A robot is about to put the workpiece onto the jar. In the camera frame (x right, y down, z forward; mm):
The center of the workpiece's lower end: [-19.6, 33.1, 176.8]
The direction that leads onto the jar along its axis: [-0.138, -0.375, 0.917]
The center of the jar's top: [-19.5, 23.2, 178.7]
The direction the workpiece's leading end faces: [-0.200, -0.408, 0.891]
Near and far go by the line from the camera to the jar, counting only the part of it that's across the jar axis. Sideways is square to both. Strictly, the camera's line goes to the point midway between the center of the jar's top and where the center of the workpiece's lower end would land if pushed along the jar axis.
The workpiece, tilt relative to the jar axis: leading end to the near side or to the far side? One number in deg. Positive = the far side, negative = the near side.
-2.4
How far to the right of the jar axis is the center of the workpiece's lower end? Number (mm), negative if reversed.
-1.0
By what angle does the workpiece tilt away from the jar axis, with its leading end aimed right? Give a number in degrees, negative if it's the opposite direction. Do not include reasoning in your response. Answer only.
-3.6
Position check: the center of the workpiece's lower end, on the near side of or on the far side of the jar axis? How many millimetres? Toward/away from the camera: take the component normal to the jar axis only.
8.4 mm to the far side
